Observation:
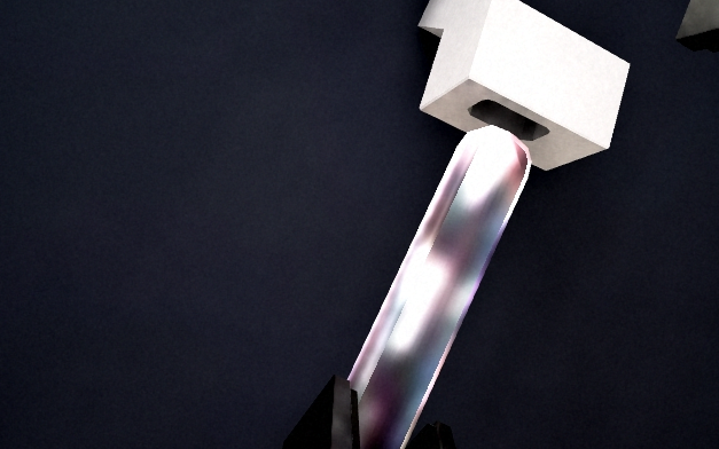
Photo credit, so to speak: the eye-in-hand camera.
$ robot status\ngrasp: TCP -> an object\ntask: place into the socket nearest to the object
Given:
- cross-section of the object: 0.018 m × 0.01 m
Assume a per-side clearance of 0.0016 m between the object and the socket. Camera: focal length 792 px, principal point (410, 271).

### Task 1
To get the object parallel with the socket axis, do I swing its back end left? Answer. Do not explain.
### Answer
no

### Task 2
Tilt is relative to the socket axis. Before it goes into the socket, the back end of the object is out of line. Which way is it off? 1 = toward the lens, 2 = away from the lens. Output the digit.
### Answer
2

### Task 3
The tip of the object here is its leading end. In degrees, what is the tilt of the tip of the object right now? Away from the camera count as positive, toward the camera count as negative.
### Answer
-4°

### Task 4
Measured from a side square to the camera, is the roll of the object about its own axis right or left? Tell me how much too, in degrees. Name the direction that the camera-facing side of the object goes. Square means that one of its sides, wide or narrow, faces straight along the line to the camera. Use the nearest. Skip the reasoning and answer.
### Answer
23 degrees right

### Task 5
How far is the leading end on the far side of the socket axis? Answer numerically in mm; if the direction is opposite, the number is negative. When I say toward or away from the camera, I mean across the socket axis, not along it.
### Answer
-13.4

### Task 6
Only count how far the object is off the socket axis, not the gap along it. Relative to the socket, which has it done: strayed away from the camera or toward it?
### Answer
toward

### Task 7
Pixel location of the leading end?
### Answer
(505, 134)

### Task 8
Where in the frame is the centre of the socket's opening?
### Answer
(507, 121)

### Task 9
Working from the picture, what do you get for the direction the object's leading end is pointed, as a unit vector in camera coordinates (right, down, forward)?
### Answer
[0.42, -0.90, 0.14]

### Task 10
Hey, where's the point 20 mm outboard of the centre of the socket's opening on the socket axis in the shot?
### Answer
(488, 189)

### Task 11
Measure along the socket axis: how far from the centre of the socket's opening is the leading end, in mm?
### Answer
9.8 mm

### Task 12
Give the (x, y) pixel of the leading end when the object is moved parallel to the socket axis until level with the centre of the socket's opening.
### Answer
(515, 99)
